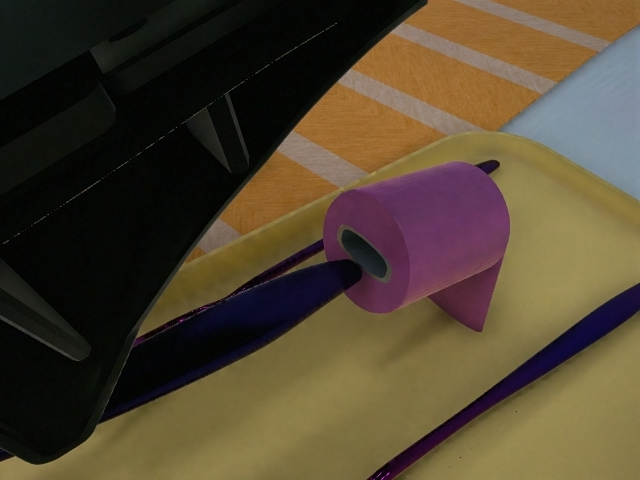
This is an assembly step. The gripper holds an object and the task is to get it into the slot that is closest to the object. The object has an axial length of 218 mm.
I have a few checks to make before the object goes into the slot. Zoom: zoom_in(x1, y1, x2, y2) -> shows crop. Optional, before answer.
zoom_in(170, 100, 460, 390)
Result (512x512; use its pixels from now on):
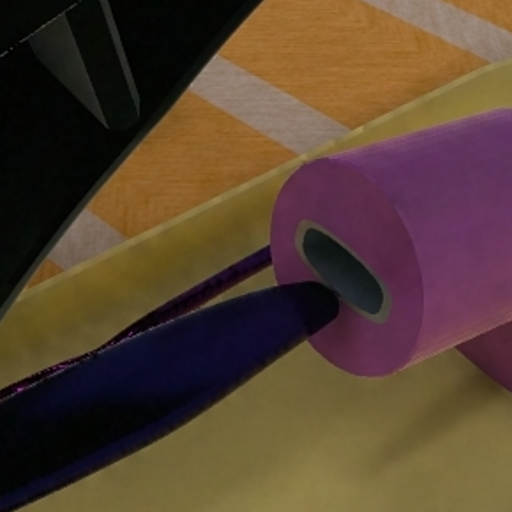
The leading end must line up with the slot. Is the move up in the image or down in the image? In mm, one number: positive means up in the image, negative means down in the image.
3
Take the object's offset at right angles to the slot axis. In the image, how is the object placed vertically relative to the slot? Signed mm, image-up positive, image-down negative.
-3 mm
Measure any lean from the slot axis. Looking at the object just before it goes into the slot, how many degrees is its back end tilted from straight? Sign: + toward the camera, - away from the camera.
-8°
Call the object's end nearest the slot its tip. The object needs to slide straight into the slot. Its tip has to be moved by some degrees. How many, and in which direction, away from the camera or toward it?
8 degrees, away from the camera.
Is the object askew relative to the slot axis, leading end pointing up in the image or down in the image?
Up
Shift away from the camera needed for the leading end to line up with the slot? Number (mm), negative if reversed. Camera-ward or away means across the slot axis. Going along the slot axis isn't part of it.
-4
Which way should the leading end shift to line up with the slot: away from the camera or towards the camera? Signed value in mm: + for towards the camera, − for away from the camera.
4
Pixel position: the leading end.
[333, 293]
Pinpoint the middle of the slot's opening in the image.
[341, 270]
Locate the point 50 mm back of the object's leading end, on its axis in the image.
[61, 427]
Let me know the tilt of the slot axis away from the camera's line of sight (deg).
51 degrees
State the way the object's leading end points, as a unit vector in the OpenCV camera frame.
[0.81, -0.36, 0.46]
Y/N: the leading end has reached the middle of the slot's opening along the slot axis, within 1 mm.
Yes
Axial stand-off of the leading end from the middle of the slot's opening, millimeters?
0 mm
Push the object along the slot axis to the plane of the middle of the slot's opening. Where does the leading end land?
[335, 293]
